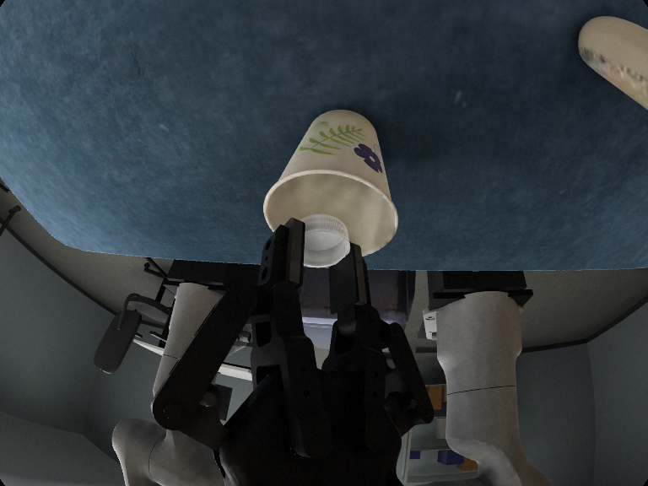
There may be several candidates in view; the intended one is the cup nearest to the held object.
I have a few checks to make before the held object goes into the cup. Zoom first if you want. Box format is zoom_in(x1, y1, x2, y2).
zoom_in(220, 70, 500, 350)
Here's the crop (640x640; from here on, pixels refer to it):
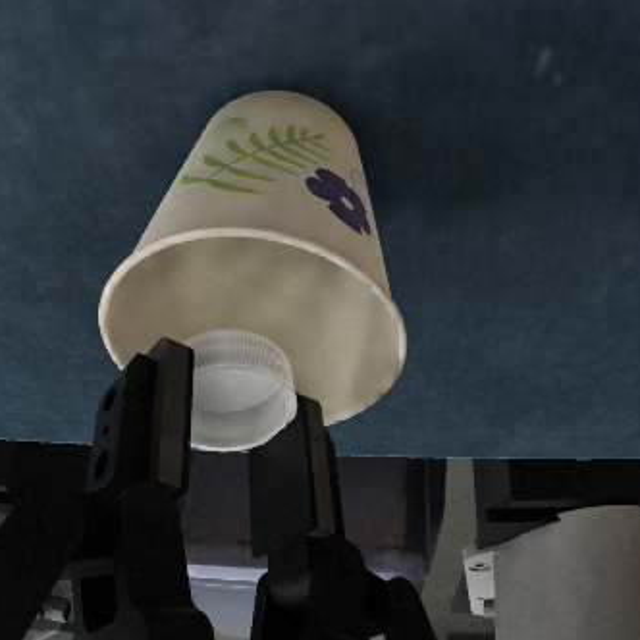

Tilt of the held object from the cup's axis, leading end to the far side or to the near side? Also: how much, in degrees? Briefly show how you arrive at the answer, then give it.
Leading end at (225, 370)
10 mm back along its center line: (227, 401)
If it were straight, that would be at (219, 403)
The difference has a component of 2.2 px to the near side
At about 2.39 px/mm, that's 2.2 / 2.39 = 0.9 mm
Its rear end leans asin(0.9 / 10) = 5° that way, so its leading end points to the far side
So: far side, 5 degrees

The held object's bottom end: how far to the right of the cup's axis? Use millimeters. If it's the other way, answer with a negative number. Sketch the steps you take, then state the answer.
Leading end at (225, 370), cup at (249, 349)
Gap along the axis ≈ 3.0 mm
Pushed straight in, it lands at (227, 360)
Its miss has a component of 20.3 px left
Scale that way ≈ 4.08 px/mm
Offset = 20.3 / 4.08 = 5.0 mm
So: -5.0

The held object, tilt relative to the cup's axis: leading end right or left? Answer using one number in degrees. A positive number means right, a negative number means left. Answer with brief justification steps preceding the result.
Leading end at (225, 370)
10 mm back along its center line: (227, 401)
If it were straight, that would be at (219, 403)
The difference has a component of 7.5 px right
At about 4.23 px/mm, that's 7.5 / 4.23 = 1.8 mm
Its rear end leans asin(1.8 / 10) = 10° that way, so its leading end points left
So: -10

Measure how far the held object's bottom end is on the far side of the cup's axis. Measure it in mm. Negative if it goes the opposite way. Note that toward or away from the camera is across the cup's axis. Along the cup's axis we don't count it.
+5.9

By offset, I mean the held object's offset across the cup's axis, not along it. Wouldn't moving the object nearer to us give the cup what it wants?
Yes
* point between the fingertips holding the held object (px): (223, 410)
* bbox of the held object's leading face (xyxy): [163, 325, 287, 409]
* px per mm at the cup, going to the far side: 2.6
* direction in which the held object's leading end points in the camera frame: [-0.06, -0.77, 0.64]
